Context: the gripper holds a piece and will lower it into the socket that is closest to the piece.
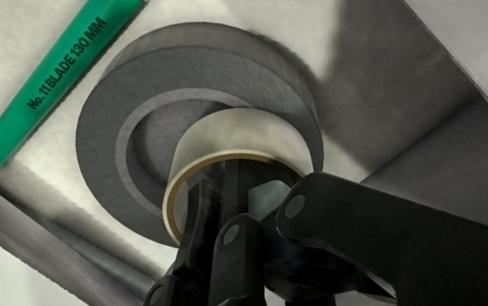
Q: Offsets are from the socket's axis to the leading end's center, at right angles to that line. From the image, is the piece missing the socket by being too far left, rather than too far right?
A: No
